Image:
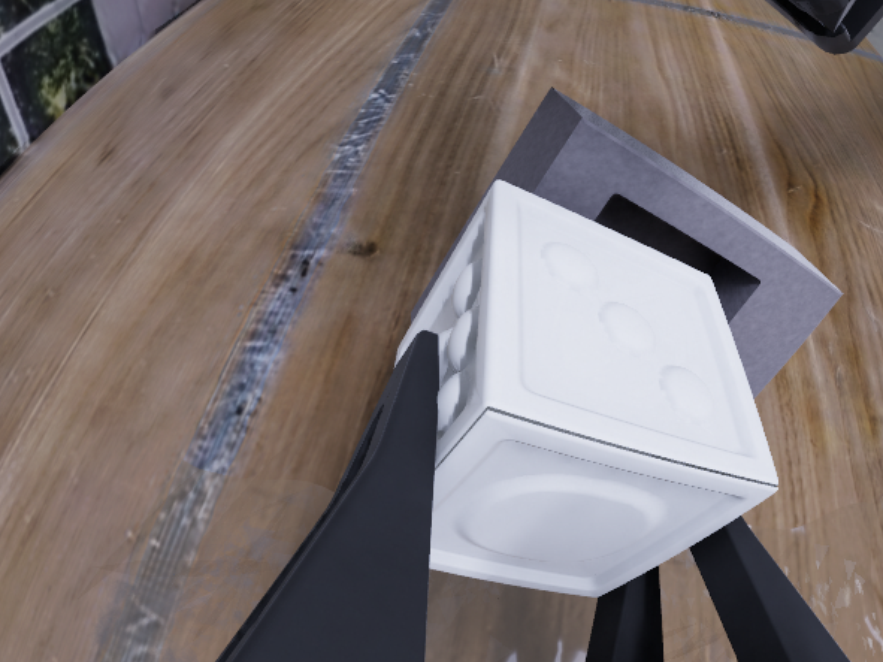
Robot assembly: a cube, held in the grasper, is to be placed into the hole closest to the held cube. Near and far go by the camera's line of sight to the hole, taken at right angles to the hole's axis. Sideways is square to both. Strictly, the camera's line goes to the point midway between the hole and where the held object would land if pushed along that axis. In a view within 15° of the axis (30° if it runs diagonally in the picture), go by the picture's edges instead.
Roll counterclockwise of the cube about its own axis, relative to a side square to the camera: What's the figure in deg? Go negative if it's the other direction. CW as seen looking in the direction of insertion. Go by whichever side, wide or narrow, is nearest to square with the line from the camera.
-33

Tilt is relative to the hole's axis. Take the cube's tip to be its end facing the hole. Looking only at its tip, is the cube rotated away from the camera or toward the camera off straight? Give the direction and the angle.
Toward the camera, 5°

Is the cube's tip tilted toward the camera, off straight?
Yes.

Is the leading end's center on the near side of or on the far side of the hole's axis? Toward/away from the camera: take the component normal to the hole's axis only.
near side

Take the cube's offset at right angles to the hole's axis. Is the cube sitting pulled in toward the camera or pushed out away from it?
Pulled in toward the camera, 21.7 mm.

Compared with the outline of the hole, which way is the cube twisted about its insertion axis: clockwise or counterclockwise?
It's twisted counterclockwise.

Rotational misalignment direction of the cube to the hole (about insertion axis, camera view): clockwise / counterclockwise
counterclockwise

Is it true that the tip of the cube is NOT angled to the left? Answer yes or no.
yes

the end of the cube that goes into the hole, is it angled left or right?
right
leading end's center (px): (548, 314)
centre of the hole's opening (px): (633, 323)
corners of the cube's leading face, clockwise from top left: (496, 175), (712, 274), (583, 409), (396, 347)
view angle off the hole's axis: 41°
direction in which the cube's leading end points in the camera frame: [0.03, -0.62, 0.78]
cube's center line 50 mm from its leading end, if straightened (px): (612, 488)
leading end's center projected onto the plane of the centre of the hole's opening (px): (540, 292)
